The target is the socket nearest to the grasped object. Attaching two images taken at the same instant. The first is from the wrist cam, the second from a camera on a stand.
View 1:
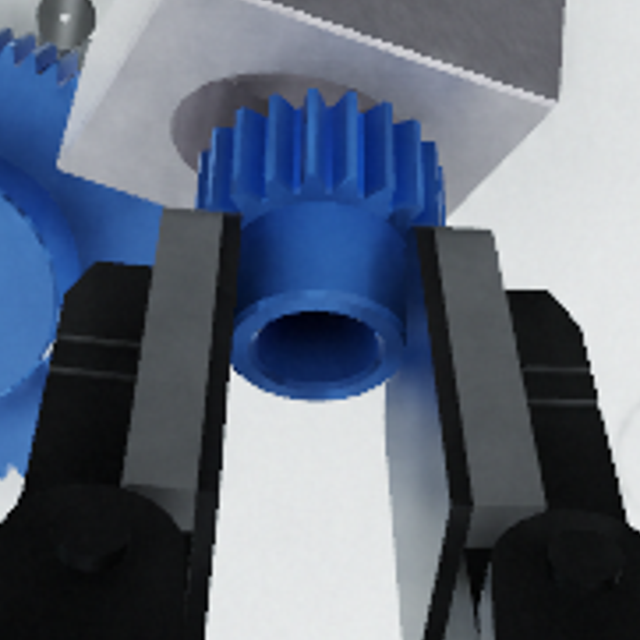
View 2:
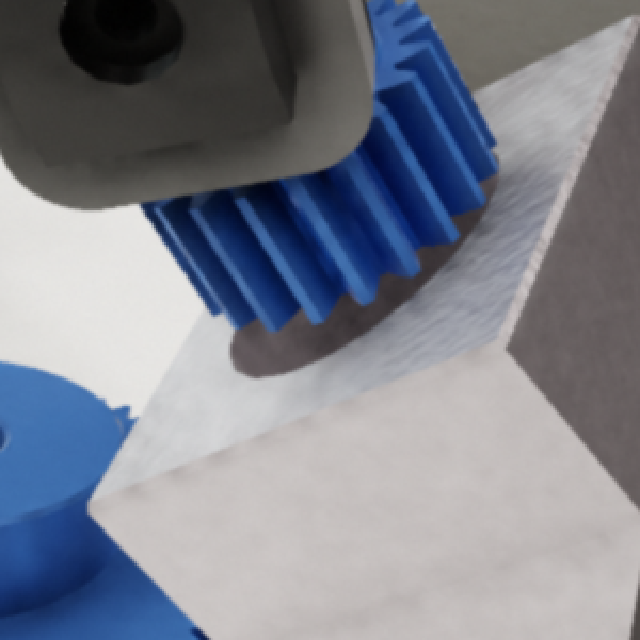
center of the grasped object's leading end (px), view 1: [320, 174]
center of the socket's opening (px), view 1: [293, 146]
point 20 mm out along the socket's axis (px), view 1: [260, 332]
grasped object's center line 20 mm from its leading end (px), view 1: [317, 347]
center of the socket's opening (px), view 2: [362, 256]
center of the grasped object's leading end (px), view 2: [348, 217]
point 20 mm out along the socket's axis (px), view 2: [179, 39]
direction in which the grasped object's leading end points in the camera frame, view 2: [0.42, 0.76, 0.49]
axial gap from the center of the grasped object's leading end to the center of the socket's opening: 4 mm
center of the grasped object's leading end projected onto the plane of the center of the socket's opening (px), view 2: [385, 260]
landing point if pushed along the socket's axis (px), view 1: [326, 138]
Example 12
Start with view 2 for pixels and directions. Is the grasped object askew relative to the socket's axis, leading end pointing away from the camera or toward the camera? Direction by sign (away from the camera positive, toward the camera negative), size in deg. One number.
10
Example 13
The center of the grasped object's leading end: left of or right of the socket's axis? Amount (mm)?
right, 1 mm
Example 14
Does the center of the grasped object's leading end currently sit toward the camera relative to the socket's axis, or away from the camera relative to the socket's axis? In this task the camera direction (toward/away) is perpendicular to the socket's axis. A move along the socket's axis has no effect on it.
toward
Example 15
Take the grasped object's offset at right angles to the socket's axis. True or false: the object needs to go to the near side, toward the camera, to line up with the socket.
False
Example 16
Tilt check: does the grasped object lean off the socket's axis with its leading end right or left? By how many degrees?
left, 7°
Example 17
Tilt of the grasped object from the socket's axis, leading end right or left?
left
